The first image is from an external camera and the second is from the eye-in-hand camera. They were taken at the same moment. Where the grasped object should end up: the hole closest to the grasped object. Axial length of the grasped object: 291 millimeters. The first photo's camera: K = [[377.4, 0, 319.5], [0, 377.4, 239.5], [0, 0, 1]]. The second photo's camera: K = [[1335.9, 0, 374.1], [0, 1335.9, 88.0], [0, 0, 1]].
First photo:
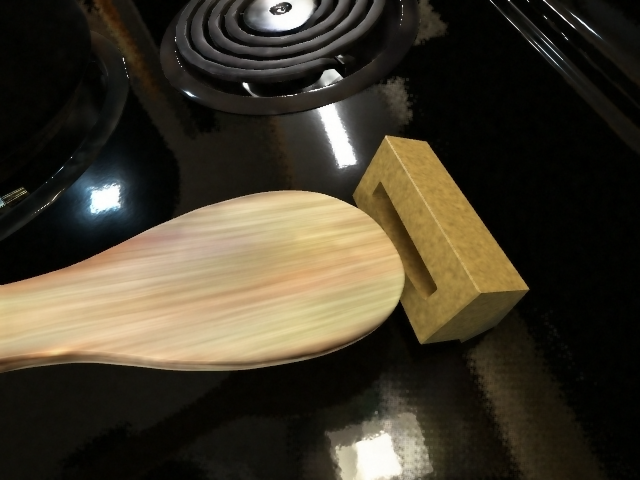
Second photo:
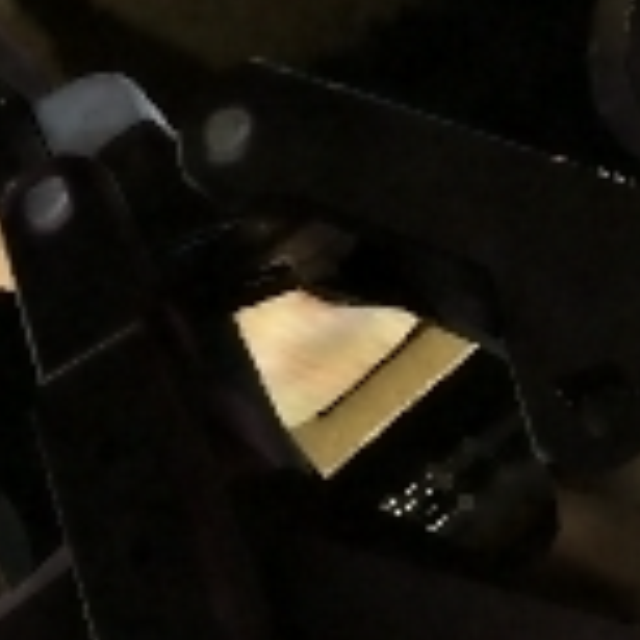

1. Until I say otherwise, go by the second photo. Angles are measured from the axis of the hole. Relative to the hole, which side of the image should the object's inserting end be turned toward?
Left

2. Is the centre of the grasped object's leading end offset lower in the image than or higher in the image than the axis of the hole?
Lower

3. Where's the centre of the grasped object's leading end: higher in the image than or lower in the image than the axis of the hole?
Lower
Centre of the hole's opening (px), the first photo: [398, 238]
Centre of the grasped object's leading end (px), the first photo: [390, 245]
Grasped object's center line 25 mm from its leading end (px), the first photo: [328, 257]
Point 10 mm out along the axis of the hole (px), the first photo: [376, 238]
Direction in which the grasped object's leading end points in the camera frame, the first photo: [0.89, -0.16, 0.43]
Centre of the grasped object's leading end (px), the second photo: [362, 367]
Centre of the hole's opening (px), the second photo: [371, 354]
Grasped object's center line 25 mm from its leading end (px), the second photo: [345, 359]
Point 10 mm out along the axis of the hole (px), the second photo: [370, 351]
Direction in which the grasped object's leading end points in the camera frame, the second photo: [0.20, 0.29, 0.94]
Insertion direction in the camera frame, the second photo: [0.03, 0.30, 0.95]
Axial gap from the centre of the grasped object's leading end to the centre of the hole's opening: 0.0075 m
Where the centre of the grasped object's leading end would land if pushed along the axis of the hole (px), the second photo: [363, 370]
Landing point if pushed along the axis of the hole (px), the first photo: [407, 245]
